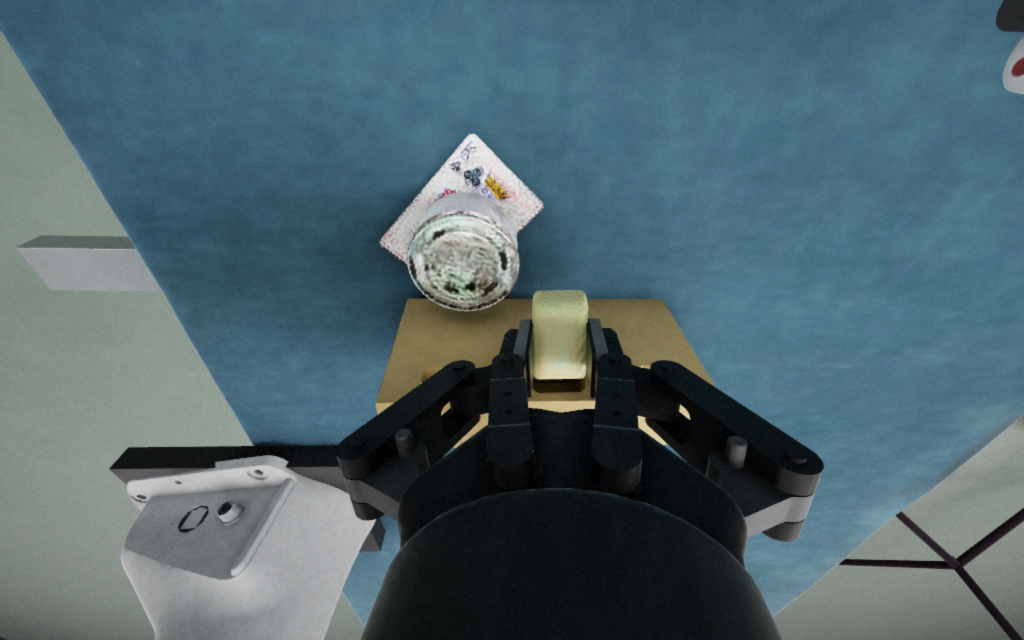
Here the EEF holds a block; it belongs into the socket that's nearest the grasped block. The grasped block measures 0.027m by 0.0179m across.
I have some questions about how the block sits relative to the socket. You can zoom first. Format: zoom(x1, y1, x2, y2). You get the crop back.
zoom(470, 220, 650, 400)
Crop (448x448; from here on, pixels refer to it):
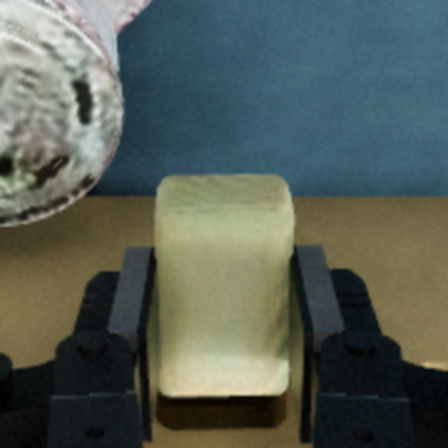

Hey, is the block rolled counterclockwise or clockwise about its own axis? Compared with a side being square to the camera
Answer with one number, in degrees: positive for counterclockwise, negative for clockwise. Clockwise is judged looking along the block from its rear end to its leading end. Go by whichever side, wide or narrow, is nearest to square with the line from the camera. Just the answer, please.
1.6

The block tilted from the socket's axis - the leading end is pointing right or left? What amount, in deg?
7.7° right

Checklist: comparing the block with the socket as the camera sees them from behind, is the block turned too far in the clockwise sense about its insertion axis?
Yes

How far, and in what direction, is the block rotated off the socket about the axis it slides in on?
6.7 degrees clockwise

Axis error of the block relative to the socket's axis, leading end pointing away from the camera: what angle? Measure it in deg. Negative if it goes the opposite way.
-13.9

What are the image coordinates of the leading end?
(224, 382)

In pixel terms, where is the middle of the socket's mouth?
(220, 395)

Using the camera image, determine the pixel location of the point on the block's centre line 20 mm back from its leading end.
(223, 294)

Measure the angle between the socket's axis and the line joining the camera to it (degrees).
44.9

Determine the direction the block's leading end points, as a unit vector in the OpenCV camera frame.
[0.05, 0.92, 0.38]

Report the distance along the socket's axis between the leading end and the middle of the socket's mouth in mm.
3.7 mm

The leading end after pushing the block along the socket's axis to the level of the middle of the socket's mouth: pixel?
(222, 395)
